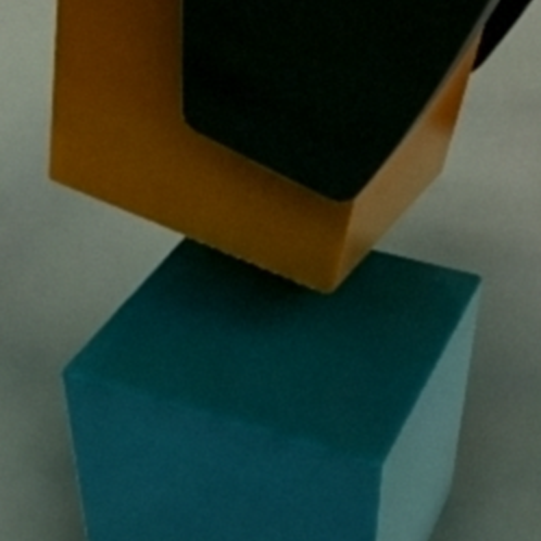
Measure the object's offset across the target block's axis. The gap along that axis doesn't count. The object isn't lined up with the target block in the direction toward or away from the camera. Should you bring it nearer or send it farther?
Nearer

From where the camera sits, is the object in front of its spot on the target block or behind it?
behind

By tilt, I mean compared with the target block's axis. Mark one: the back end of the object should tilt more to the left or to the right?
left

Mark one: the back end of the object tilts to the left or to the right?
right

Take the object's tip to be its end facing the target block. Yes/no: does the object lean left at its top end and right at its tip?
no

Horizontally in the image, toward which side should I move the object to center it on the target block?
The right.

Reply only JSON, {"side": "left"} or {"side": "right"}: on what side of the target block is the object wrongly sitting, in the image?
{"side": "left"}

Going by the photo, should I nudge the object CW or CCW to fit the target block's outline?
Nudge it 3° CCW.

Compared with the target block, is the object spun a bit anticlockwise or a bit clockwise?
clockwise
